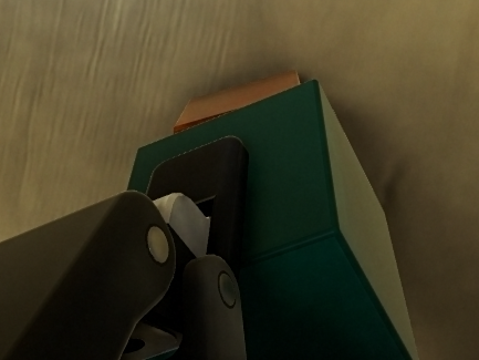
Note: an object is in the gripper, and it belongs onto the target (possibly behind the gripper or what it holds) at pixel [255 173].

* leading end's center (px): (266, 181)
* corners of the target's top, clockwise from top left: (170, 127), (302, 90), (338, 216), (209, 253)
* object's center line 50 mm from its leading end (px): (266, 352)
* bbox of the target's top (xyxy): [170, 90, 338, 253]
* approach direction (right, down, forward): [-0.04, -0.12, 0.99]
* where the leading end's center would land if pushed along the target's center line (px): (266, 165)
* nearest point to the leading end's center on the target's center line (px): (254, 189)
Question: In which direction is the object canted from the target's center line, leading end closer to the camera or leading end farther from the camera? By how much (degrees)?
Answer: closer, 22°
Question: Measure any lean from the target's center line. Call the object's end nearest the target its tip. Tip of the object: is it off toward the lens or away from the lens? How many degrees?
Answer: Toward the lens, 22°
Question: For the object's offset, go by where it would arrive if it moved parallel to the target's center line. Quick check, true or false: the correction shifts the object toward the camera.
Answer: False
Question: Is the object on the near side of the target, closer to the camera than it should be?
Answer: Yes
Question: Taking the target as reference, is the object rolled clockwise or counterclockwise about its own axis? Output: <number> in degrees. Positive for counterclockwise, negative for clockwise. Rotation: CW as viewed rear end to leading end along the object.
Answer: +9
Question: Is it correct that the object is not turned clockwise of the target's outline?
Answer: Yes
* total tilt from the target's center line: 22°
